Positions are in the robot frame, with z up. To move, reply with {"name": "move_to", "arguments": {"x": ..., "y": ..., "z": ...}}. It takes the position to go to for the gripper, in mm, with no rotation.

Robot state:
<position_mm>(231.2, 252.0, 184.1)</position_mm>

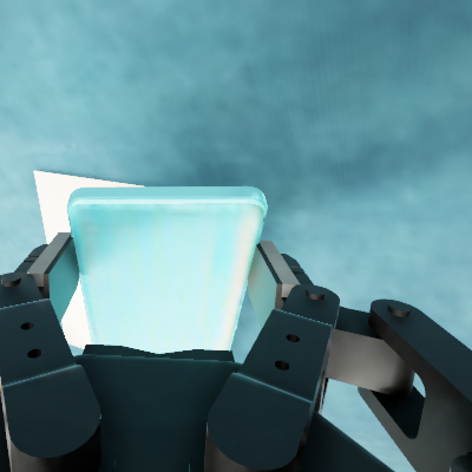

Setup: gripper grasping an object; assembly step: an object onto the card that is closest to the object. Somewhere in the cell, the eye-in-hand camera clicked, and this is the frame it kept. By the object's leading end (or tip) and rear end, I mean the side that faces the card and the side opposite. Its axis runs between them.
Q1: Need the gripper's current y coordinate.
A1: 252.0
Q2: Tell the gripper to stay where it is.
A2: {"name": "move_to", "arguments": {"x": 231.2, "y": 252.0, "z": 184.1}}
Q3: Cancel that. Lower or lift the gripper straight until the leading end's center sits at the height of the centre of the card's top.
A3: {"name": "move_to", "arguments": {"x": 231.2, "y": 252.0, "z": 157.1}}
